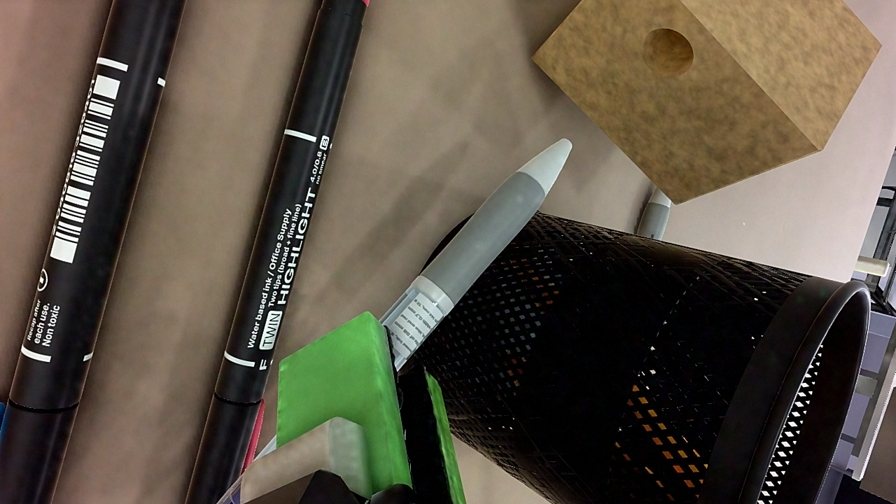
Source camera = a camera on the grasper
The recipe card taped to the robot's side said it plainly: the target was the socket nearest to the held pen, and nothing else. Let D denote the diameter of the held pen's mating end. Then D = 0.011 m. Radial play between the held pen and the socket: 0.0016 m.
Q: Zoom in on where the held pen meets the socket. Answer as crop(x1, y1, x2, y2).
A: crop(400, 0, 710, 310)
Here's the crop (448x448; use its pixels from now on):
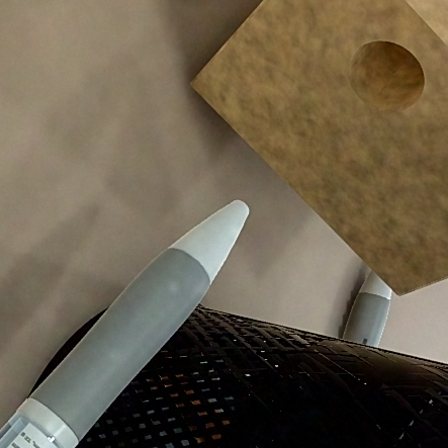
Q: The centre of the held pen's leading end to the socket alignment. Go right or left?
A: Right
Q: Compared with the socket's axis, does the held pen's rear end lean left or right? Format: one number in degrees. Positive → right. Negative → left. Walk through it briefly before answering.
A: Leading end at [241, 206]
50 mm back along its center line: [54, 418]
If it were straight, that would be at [65, 417]
The difference has a component of 9.2 px left
At about 6.47 px/mm, that's 9.2 / 6.47 = 1.4 mm
Its rear end leans asin(1.4 / 50) = 2° that way, so its leading end points right
So: -2
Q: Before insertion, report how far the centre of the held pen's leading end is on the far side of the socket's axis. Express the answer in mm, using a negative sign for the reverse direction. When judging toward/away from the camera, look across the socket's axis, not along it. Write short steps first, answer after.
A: Leading end at [241, 206], socket at [385, 77]
Gap along the axis ≈ 35.1 mm
Pushed straight in, it lands at [340, 88]
Its miss has a component of 36.5 px farther from the camera
Scale that way ≈ 4.53 px/mm
Offset = 36.5 / 4.53 = 8.1 mm
So: 8.1
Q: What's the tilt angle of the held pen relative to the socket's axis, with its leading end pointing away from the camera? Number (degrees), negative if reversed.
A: -6
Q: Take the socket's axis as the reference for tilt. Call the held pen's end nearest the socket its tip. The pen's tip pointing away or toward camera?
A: toward
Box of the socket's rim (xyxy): [347, 41, 424, 111]
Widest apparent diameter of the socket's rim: 79 px
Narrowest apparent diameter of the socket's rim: 67 px
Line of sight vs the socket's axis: 41°
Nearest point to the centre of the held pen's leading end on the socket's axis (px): [284, 201]
